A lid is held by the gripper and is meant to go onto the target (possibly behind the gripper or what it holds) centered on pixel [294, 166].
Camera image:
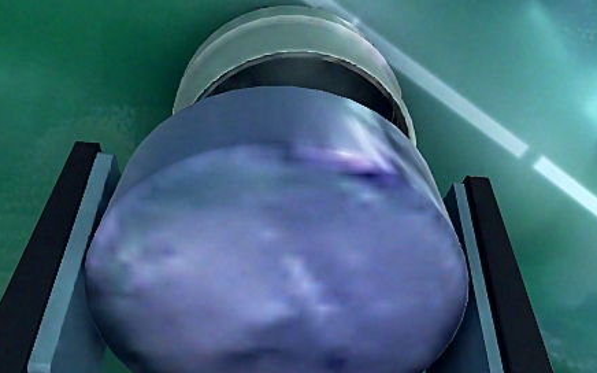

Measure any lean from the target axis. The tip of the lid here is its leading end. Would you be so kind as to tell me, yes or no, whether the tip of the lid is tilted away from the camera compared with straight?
No

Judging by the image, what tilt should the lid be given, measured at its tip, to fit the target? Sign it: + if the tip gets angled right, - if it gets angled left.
-4°

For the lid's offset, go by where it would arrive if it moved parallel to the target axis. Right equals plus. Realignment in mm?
5.1 mm

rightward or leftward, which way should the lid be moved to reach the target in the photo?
rightward
